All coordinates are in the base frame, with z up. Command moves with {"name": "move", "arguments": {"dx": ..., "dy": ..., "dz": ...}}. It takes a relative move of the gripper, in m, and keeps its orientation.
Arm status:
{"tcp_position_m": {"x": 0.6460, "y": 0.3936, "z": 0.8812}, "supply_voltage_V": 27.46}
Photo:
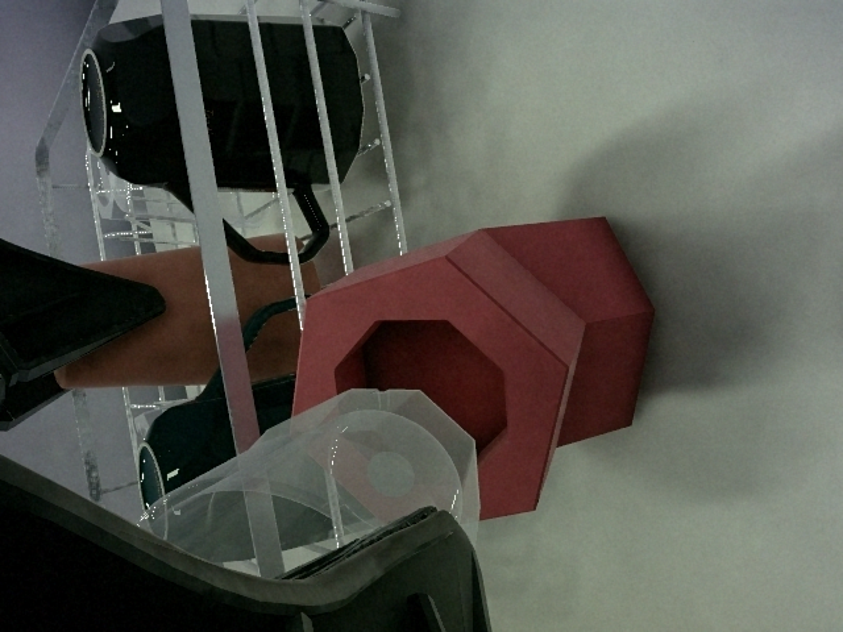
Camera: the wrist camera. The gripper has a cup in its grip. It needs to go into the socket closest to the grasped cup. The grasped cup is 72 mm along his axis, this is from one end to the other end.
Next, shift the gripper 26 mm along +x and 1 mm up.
{"name": "move", "arguments": {"dx": 0.0260, "dy": 0.0000, "dz": 0.0010}}
